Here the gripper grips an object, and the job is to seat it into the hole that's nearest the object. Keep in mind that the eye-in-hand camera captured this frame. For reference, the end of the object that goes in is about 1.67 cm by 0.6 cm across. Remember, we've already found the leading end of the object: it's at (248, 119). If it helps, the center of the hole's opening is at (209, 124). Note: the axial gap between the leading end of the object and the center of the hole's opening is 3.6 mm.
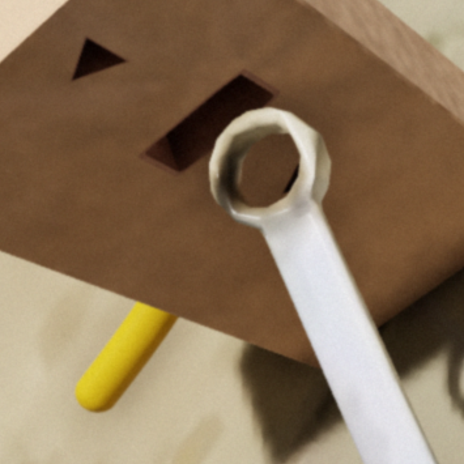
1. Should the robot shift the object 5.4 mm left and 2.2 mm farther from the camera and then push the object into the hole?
Not yet. Tilt the object's tail end 16.1° closer to the camera, pivoting on its leading end. Twist it 6.7° counterclockwise, as seen from its tail end. Then make that move, and push it straight in.
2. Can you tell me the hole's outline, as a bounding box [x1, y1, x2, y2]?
[142, 72, 276, 173]
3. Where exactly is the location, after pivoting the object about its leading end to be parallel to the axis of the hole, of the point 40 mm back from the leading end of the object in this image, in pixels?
(348, 355)
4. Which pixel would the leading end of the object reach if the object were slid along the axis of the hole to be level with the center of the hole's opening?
(240, 102)
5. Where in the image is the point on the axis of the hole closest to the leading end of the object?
(216, 142)
